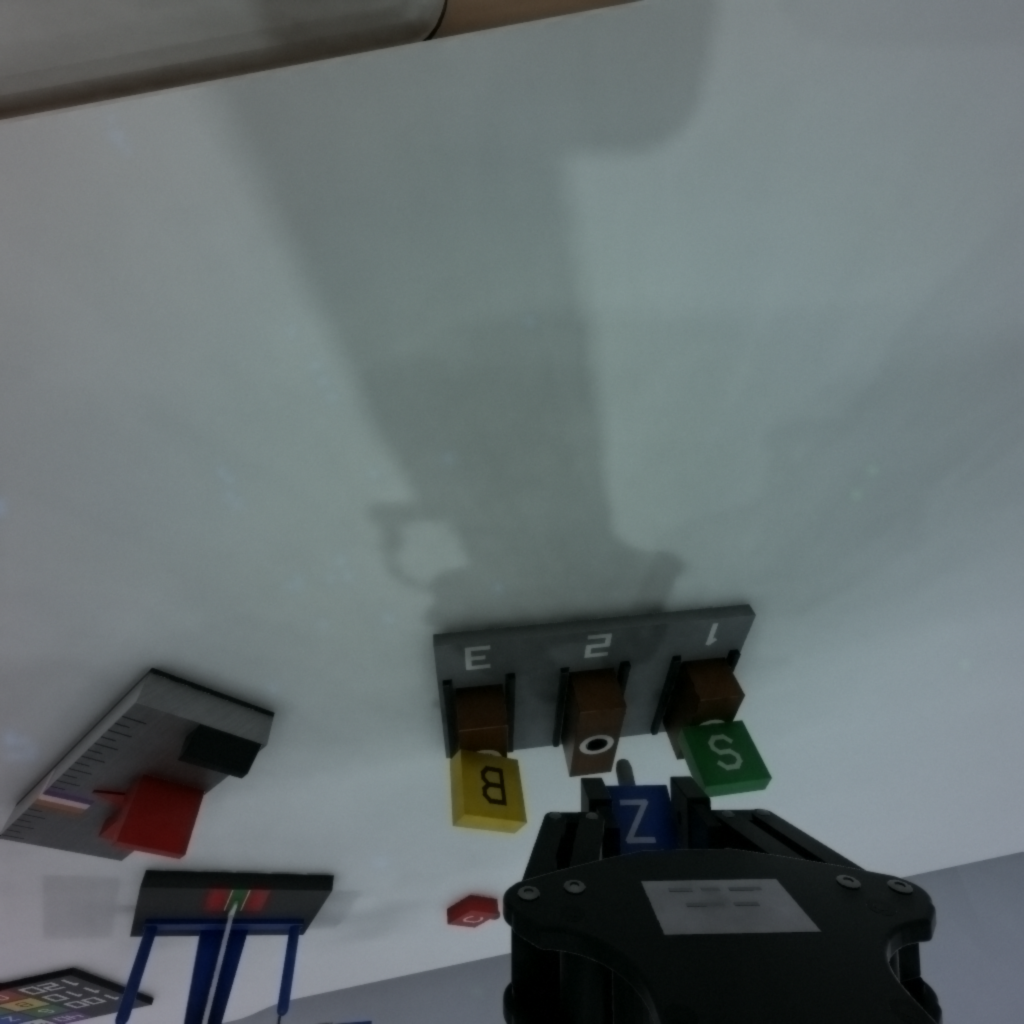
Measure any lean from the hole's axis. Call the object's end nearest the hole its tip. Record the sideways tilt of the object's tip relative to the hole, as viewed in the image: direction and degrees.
Right, 6°
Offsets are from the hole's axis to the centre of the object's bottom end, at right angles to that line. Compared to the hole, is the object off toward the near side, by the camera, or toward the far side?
Toward the near side, 7.4 mm.
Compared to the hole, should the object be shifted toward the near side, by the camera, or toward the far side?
Toward the far side, 7.4 mm.
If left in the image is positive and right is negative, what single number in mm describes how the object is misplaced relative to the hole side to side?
-7.7 mm
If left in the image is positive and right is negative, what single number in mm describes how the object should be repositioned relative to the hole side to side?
+7.7 mm
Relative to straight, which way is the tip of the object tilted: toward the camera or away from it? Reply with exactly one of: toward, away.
away
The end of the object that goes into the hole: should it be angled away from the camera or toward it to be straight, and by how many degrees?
Toward the camera, 3°
